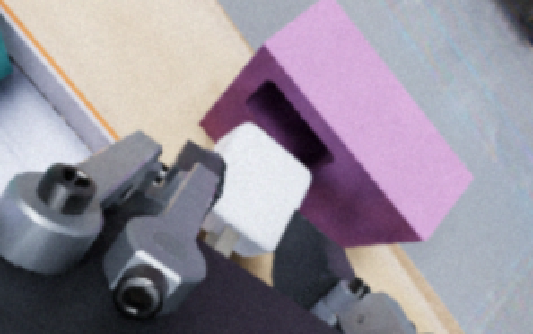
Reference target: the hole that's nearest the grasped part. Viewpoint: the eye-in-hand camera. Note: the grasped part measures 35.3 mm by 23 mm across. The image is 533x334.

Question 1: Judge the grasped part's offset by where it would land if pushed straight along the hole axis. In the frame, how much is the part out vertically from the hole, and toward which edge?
2 mm, toward the bottom edge

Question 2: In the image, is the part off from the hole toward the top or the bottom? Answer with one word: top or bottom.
bottom

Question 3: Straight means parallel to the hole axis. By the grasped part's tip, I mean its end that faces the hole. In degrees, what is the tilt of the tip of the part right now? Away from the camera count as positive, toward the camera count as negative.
+6°

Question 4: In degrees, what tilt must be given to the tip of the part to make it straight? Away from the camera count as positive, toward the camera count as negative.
-6°

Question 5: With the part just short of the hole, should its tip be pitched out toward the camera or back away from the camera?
Out toward the camera

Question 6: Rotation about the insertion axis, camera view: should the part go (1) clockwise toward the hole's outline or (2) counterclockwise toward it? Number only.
2

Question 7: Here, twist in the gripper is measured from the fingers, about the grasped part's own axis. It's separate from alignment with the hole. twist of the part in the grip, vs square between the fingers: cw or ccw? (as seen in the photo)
cw

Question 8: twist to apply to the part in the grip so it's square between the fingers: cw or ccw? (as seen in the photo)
ccw

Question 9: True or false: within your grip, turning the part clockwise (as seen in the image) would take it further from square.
True

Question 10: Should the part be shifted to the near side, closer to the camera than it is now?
Yes

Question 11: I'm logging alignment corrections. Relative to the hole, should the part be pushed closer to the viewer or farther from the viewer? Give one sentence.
It should be pushed closer to the viewer.

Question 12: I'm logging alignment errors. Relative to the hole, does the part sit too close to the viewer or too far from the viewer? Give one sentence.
It sits too far from the viewer.

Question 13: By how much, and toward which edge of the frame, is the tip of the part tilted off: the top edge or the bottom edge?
16° toward the top edge

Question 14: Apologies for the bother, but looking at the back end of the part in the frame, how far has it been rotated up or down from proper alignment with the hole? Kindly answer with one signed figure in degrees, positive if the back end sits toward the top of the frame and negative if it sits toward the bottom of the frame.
-16°
